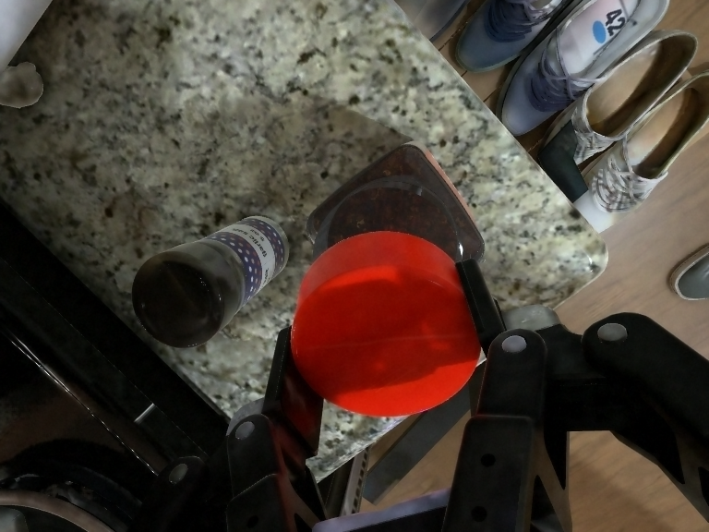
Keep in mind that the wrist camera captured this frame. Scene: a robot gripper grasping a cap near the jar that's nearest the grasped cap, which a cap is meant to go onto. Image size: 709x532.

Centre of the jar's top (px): [385, 262]
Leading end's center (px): [382, 307]
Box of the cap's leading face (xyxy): [298, 229, 468, 371]
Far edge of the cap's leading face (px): [359, 369]
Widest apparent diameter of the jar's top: 150 px
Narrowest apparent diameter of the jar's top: 143 px
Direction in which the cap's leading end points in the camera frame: [0.03, -0.49, 0.87]
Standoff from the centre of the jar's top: 8.3 mm
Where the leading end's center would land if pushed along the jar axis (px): [385, 298]

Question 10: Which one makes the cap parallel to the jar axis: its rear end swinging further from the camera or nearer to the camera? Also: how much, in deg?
Nearer, 11°

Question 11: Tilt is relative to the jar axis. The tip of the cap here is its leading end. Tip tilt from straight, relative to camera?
11° toward the camera.

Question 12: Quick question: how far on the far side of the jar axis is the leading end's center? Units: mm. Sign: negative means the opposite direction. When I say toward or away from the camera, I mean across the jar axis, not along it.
12.2

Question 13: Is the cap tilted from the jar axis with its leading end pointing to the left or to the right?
Left

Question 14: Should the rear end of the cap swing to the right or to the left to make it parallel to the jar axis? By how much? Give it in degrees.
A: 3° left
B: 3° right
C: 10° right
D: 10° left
D
